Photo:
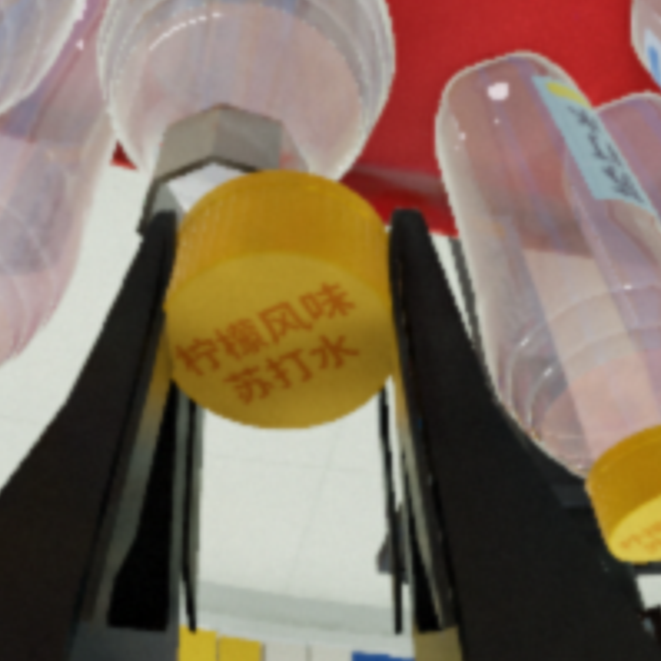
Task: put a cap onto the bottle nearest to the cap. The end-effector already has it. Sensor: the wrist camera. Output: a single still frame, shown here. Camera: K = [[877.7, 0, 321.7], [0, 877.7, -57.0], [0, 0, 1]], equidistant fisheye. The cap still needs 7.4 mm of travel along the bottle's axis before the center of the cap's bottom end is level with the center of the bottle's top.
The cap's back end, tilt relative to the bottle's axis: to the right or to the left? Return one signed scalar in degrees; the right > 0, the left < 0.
-1

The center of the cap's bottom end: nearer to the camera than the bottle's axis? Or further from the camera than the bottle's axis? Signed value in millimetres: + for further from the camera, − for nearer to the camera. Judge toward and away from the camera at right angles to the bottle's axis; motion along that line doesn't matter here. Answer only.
0.2
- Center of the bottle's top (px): (222, 229)
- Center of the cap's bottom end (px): (282, 266)
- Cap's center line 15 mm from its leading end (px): (279, 331)
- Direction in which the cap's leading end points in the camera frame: [-0.01, -0.23, 0.97]
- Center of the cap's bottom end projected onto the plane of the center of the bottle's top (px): (283, 235)
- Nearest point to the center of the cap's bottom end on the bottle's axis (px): (218, 259)
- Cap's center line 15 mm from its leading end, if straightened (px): (281, 338)
